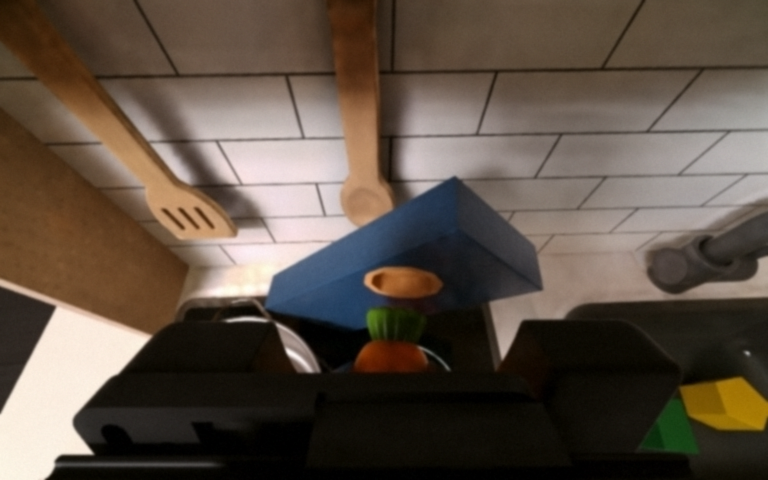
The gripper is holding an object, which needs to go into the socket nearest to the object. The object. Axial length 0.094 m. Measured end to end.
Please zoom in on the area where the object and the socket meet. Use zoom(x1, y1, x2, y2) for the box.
zoom(300, 220, 480, 400)
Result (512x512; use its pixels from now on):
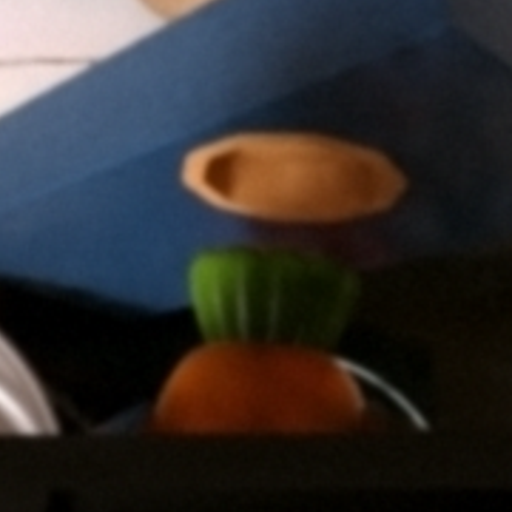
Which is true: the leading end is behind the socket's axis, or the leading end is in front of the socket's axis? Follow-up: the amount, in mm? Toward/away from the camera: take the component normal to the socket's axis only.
Behind, 7.2 mm
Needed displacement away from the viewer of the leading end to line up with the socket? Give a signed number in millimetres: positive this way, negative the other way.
-7.2
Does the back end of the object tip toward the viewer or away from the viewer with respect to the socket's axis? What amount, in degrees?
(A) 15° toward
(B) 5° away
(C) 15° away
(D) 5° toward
B
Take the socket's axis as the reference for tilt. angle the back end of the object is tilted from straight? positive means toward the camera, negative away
-5°
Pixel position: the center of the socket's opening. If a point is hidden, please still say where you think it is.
x=292, y=182
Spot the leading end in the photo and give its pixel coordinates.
x=275, y=247
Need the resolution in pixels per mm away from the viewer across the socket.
2.1
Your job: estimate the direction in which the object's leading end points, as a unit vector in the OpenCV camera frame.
[0.09, -0.90, 0.43]
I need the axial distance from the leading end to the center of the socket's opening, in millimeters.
10.3 mm
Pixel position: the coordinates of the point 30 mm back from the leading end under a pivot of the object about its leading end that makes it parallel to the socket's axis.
x=265, y=419
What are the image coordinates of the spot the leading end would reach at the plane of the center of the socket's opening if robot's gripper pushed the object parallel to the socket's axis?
x=279, y=195
